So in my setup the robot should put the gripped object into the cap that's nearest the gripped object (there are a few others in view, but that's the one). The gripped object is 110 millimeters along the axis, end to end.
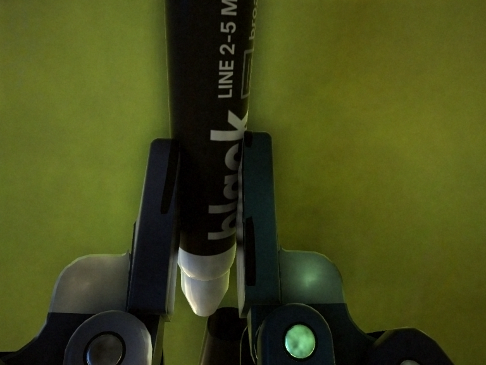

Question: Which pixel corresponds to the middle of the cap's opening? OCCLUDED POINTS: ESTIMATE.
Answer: (230, 323)
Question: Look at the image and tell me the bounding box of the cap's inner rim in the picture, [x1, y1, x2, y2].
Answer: [207, 307, 252, 342]
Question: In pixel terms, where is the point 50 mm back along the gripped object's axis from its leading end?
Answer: (207, 165)
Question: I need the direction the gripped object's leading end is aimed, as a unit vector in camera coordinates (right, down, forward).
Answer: [-0.07, 0.87, 0.48]
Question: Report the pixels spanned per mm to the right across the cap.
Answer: 3.1
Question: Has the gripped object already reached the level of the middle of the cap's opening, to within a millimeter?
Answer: No
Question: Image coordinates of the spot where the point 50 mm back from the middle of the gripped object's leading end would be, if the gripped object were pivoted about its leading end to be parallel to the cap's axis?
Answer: (218, 156)
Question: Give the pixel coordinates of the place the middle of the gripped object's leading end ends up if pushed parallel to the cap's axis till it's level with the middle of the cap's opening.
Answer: (203, 318)
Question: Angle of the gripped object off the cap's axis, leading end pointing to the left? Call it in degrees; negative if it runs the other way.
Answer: -2
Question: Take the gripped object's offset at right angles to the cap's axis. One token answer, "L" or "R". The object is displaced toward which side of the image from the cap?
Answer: L
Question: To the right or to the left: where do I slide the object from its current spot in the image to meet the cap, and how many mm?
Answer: To the right, 9 mm
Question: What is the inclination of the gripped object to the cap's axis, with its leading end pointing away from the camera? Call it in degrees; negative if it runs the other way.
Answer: 8
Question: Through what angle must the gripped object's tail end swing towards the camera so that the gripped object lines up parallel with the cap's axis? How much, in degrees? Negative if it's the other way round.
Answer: -8
